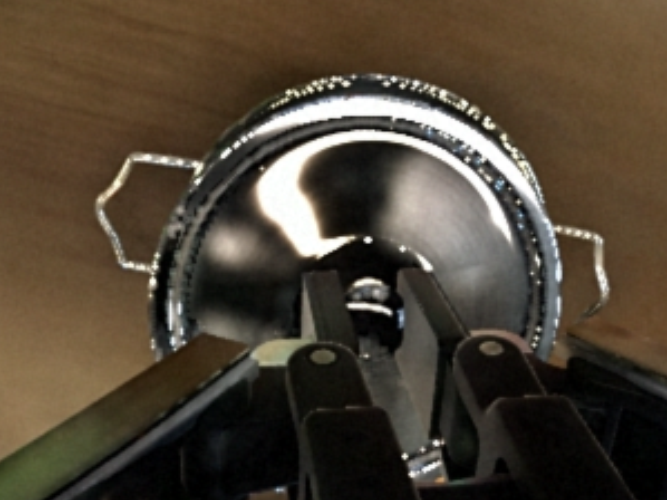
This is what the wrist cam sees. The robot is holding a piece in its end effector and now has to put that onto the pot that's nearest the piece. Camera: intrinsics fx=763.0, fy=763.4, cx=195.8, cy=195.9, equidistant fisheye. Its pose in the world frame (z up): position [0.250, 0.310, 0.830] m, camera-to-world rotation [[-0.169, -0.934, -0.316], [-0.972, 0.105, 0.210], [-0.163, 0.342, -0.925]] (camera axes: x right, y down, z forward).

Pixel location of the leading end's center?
(361, 308)

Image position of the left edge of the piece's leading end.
(176, 329)

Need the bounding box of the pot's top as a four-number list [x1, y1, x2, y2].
[175, 75, 550, 420]

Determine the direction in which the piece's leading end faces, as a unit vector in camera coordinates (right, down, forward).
[0.05, -0.13, 0.99]

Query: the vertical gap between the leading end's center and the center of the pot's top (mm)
24.6

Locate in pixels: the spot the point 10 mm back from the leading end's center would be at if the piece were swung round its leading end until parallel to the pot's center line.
(362, 330)

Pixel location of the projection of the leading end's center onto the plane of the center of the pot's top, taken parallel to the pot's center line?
(358, 263)

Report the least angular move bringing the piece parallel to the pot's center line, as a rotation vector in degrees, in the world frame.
[-8, -12, 0]

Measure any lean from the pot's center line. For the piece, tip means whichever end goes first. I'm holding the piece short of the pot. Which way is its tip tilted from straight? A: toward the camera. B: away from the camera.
B

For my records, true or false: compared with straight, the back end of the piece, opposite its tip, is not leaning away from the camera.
True

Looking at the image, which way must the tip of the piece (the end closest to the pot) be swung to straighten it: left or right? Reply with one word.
right

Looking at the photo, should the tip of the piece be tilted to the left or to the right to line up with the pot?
To the right.

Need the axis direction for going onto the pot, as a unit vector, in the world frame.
[0.00, 0.00, -1.00]

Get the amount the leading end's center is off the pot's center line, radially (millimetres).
1.5
